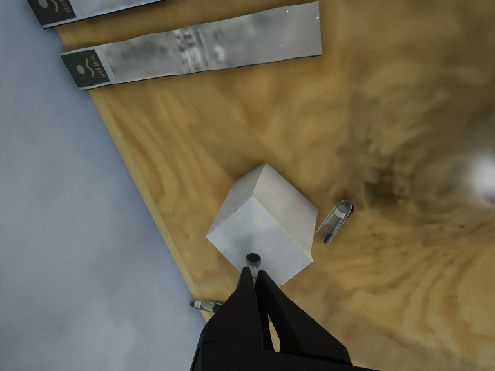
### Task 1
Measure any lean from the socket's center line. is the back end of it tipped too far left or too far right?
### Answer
right

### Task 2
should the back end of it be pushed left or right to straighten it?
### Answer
left

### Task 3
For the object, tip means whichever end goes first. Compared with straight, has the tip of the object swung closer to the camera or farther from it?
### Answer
farther

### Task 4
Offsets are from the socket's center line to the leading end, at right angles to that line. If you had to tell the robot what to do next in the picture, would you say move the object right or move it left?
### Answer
I'd say move it right.

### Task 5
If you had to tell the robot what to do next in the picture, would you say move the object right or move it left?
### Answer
I'd say move it right.

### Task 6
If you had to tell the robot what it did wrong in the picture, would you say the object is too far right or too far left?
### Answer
I'd say it's too far left.

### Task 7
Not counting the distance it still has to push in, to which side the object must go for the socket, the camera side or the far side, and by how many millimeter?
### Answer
To the camera side, 5 mm.
